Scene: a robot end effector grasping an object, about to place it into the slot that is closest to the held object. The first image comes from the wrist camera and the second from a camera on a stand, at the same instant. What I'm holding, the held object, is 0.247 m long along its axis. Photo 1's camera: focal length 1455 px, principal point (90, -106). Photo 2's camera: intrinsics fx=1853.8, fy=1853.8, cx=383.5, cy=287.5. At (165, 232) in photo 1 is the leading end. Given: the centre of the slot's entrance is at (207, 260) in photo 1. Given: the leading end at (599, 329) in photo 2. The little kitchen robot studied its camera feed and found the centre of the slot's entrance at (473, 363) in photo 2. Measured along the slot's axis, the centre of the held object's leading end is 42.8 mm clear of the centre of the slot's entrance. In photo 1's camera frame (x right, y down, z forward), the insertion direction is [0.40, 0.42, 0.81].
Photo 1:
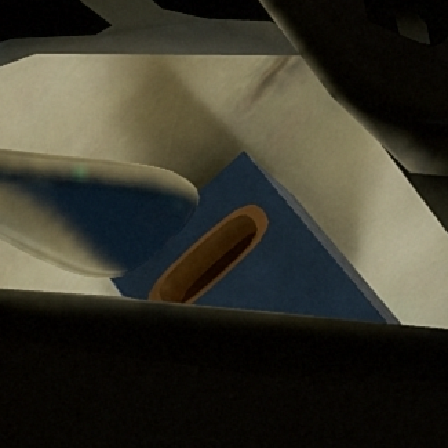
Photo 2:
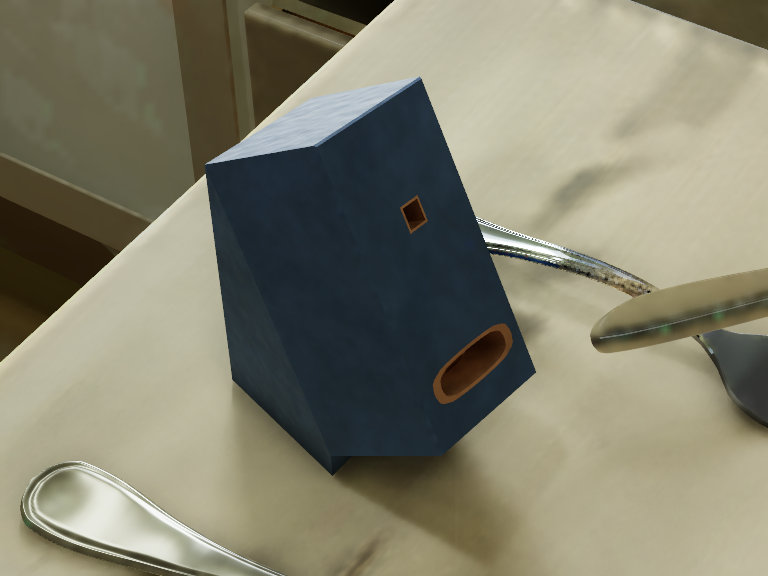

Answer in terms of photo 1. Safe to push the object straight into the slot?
No. Tilt the object's tail end 8° toward the top of the picture, pivoting on its leading end. Shift the object 7 mm to the left and 5 mm toward the top of the picture. Then slide it straight in.
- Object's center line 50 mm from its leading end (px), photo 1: (40, 202)
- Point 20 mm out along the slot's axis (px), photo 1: (174, 238)
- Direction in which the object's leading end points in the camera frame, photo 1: [0.42, 0.29, 0.86]
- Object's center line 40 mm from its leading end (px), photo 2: (758, 294)
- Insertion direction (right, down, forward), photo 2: [-0.71, 0.06, 0.71]
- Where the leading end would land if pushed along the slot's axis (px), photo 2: (455, 338)
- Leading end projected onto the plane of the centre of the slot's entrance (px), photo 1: (240, 282)
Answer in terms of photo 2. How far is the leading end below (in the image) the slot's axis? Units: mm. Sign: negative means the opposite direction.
-6
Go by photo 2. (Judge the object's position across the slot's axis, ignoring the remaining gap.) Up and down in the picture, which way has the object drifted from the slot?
Up
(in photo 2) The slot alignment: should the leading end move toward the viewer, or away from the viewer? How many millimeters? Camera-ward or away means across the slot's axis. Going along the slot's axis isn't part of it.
Away, 6 mm
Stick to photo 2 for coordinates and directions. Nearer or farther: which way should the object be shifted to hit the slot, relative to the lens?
Farther
